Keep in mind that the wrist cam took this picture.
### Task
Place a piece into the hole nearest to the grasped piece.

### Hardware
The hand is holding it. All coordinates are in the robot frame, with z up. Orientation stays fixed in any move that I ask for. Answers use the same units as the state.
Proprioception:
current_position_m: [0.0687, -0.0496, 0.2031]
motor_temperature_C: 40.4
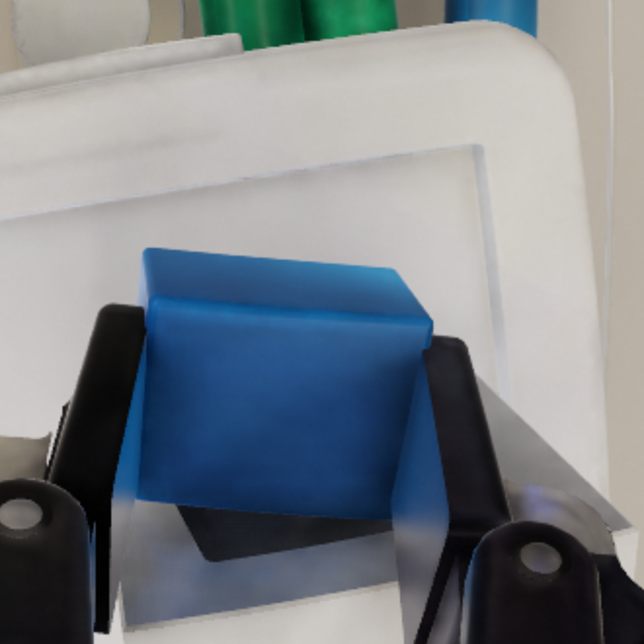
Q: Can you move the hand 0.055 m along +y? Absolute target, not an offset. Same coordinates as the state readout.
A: [0.0687, 0.0054, 0.2031]
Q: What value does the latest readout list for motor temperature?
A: 40.4 C
